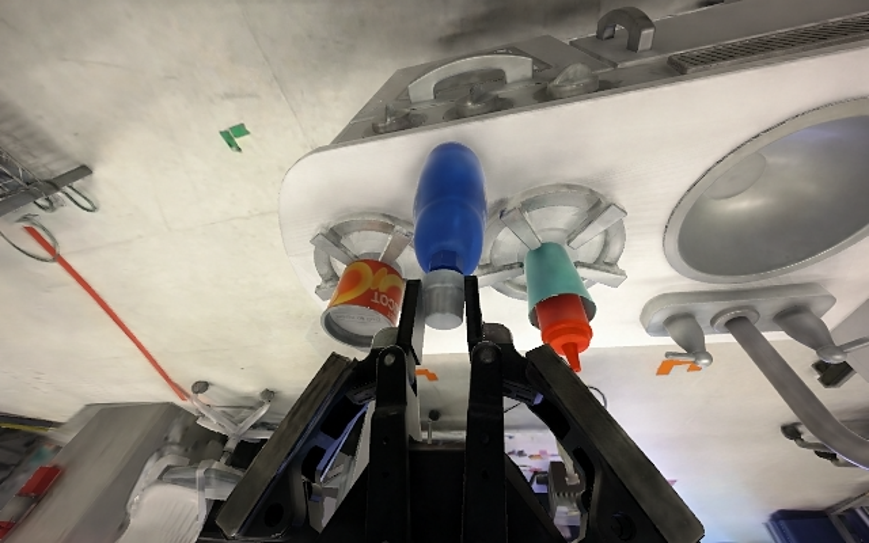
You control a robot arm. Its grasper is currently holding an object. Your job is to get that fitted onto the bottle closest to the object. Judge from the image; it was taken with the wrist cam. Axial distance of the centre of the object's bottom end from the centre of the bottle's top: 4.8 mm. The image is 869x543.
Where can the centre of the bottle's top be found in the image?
(445, 276)
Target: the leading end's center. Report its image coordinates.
(444, 282)
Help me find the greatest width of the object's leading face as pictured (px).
46 px
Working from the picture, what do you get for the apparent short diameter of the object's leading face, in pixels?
26 px
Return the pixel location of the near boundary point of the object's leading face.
(445, 268)
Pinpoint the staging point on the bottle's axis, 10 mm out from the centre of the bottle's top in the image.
(444, 289)
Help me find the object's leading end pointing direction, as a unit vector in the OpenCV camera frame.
[0.04, -0.80, 0.59]
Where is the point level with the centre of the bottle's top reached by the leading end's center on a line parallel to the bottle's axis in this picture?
(444, 276)
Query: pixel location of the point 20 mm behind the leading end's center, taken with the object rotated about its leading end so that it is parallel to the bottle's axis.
(441, 311)
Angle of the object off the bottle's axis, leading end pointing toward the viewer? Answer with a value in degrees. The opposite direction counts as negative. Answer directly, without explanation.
10
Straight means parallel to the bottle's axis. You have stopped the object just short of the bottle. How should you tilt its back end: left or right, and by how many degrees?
Left, 3°
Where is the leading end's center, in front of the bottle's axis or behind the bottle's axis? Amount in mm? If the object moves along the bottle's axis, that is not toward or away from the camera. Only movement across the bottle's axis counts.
behind, 0.1 mm
